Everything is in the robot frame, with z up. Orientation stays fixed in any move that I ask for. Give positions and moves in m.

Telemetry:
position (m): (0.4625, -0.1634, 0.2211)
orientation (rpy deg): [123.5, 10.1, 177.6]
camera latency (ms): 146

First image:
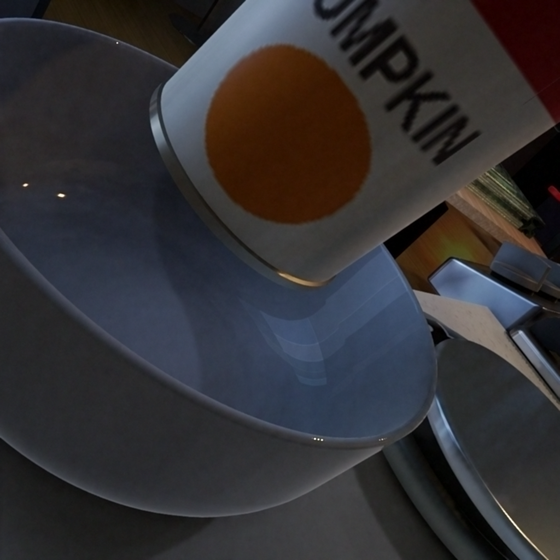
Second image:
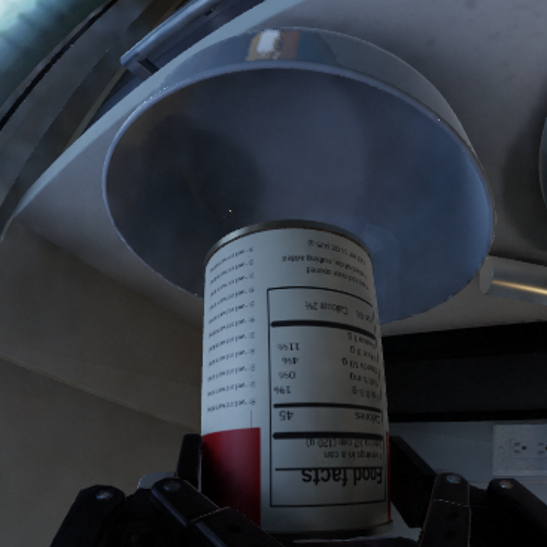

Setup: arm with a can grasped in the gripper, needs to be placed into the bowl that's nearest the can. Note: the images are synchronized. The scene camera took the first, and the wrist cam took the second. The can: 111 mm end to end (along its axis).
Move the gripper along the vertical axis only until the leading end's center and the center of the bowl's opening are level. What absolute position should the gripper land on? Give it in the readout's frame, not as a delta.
(0.4625, -0.1634, 0.2084)

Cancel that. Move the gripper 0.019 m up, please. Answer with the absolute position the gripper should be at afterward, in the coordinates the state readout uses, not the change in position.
(0.4625, -0.1634, 0.2401)
